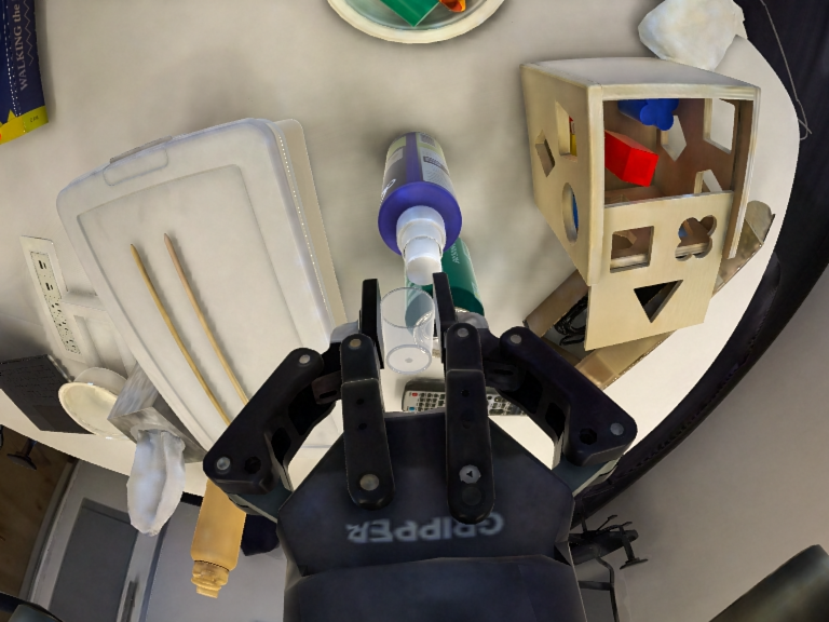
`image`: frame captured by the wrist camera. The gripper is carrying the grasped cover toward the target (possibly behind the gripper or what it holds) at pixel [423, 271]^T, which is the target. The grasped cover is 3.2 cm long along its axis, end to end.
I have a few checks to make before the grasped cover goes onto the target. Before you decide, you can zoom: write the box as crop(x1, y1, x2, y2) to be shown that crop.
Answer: crop(290, 210, 470, 390)
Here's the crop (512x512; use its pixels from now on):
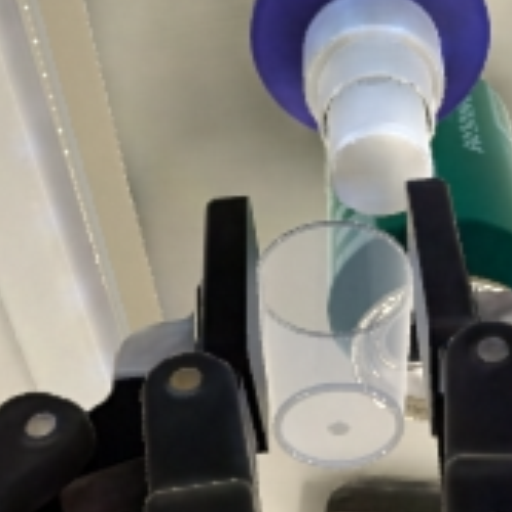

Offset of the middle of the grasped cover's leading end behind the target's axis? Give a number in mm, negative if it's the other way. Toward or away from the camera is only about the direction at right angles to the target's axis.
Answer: 8

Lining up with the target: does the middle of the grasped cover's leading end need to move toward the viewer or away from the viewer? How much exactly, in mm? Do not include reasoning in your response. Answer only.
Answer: 8 mm toward

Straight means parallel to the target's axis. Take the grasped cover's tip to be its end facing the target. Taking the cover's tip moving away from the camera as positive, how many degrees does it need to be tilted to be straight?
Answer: 4°

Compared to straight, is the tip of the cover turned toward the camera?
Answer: Yes
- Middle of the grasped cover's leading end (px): (333, 279)
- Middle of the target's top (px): (381, 176)
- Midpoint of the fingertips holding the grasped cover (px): (328, 231)
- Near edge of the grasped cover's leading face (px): (329, 218)
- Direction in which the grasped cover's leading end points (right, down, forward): [-0.04, -0.68, 0.73]
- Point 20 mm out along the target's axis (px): (386, 246)
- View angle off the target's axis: 33 deg
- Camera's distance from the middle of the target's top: 19.2 cm
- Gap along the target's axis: 17 mm
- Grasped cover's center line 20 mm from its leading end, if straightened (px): (334, 364)
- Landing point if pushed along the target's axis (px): (332, 217)
